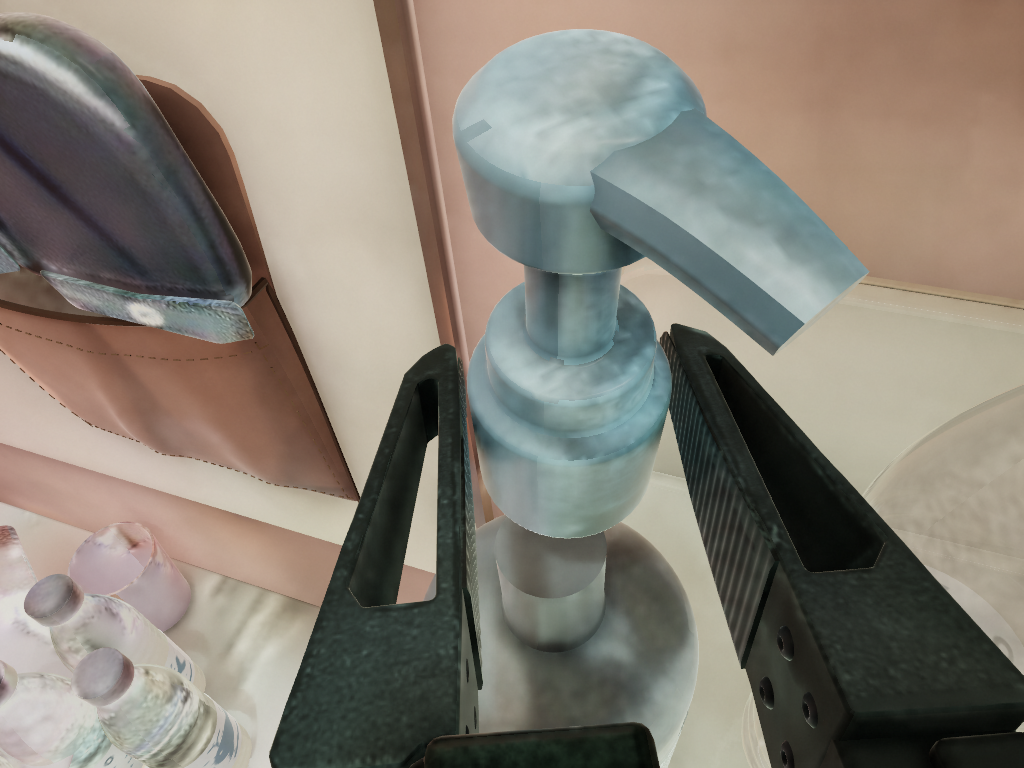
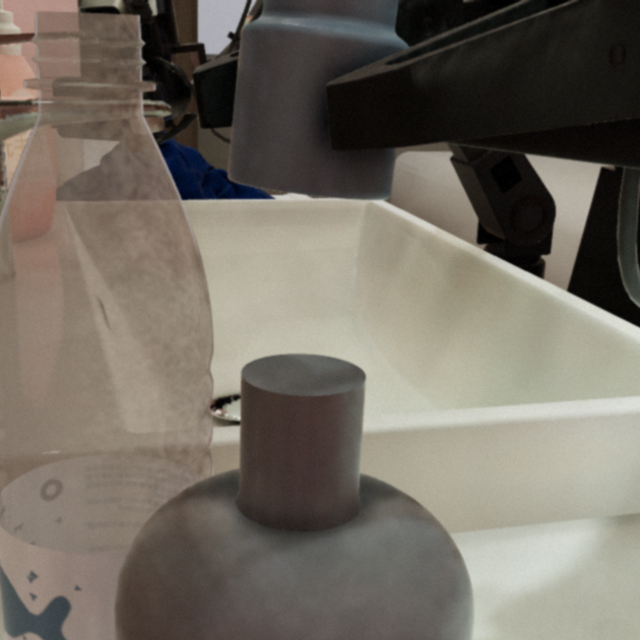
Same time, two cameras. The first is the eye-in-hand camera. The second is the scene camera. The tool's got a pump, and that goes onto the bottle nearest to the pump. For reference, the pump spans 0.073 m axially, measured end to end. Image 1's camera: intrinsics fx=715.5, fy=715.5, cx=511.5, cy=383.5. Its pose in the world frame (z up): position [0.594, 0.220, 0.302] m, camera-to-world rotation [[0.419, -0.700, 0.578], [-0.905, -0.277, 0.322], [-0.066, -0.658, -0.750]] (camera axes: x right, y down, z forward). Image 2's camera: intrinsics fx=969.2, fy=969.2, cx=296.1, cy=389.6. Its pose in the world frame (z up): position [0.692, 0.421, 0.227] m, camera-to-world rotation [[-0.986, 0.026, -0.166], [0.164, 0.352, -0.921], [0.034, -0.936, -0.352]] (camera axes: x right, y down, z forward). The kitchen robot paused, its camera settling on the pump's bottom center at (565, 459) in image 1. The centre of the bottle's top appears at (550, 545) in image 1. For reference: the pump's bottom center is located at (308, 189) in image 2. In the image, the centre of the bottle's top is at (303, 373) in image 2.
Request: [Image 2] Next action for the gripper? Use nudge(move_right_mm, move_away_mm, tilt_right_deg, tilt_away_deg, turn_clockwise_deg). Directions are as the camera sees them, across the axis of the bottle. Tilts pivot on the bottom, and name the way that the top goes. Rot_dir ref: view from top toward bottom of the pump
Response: nudge(0.4, -3.9, -5, -5, 0)
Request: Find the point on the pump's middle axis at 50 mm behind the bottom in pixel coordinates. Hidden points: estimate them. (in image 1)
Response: (573, 252)
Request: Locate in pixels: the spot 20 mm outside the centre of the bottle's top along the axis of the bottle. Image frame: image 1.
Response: (547, 493)
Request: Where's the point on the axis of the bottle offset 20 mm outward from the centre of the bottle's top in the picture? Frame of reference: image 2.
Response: (307, 269)
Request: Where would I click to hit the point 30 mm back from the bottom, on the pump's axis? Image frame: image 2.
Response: (329, 13)
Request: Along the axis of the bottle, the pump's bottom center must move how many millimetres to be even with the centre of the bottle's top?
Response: 34 mm
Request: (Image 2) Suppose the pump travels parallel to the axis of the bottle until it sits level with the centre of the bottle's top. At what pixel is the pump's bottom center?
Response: (301, 366)
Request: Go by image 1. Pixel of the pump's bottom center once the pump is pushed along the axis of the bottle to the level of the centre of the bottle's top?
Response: (567, 553)
